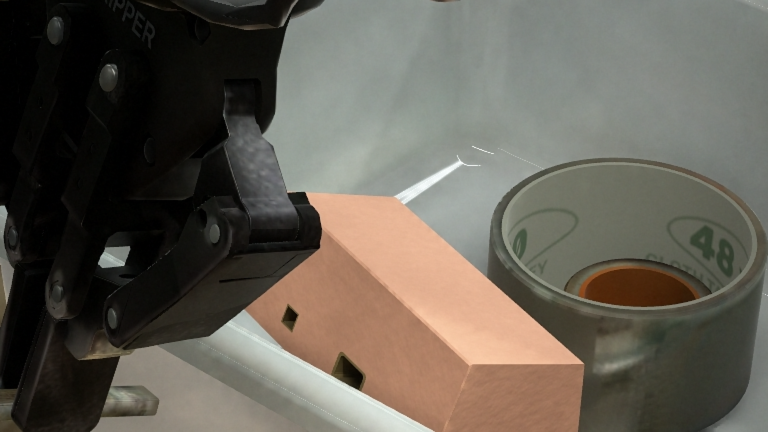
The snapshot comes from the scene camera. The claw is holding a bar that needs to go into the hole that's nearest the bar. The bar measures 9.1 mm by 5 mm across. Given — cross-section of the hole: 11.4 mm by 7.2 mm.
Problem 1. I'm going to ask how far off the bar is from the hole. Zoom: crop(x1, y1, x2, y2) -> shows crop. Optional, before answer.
crop(50, 82, 400, 432)
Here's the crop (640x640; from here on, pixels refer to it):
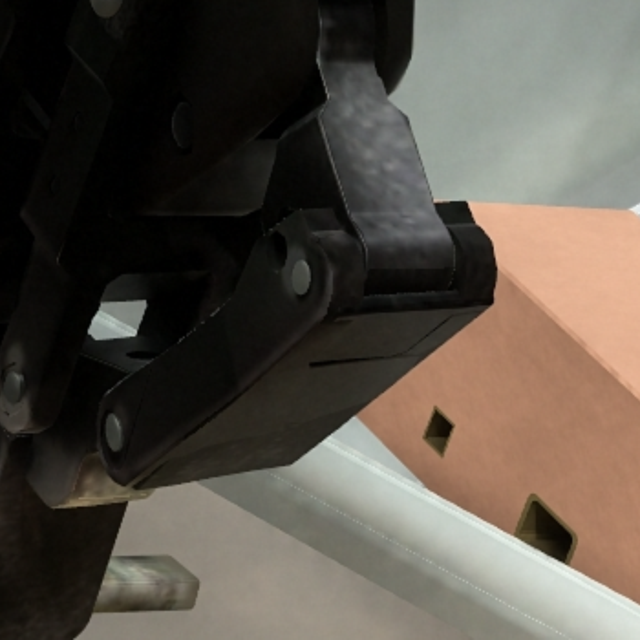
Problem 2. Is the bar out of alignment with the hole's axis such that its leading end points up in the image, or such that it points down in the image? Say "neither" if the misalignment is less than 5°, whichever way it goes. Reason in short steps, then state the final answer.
Leading end at (182, 582)
10 mm back along its center line: (123, 583)
If it were straight, that would be at (123, 582)
The difference has a component of 1.1 px down in the image
At about 7.13 px/mm, that's 1.1 / 7.13 = 0.2 mm
Its tail end leans asin(0.2 / 10) = 1° that way, so its leading end points up in the image
Answer: neither
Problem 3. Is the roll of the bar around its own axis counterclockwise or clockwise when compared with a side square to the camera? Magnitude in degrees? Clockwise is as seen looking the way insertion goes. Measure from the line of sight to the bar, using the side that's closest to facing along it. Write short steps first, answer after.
Across its leading end, its midline runs from (178, 597) to (186, 566)
Square to the camera, that would run from (182, 599) to (181, 564)
So it's rolled about 27° clockwise
Answer: 27° clockwise
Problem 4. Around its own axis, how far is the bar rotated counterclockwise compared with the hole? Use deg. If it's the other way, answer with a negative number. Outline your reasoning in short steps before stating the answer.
Across its leading end, its midline runs from (178, 597) to (186, 566)
Matched to the hole, that would run from (176, 596) to (187, 567)
So it's rolled about 7° counterclockwise
Answer: +7
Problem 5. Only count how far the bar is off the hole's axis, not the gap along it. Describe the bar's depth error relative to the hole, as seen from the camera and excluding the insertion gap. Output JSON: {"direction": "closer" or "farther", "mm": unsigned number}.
{"direction": "farther", "mm": 6.9}
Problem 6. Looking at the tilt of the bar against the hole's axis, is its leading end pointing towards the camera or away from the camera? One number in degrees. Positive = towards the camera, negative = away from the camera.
+1
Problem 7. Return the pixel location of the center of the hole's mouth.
(545, 537)
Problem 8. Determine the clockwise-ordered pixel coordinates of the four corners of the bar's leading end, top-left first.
(169, 552), (203, 580), (194, 612), (161, 583)
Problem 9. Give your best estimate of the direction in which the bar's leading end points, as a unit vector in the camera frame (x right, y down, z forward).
[0.77, 0.02, 0.64]
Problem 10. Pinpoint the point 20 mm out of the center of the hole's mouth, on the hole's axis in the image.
(440, 538)
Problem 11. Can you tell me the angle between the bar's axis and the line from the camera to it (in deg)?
56
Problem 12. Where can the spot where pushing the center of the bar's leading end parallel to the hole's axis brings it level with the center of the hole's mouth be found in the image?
(517, 577)
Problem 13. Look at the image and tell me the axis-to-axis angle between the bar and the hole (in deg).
1
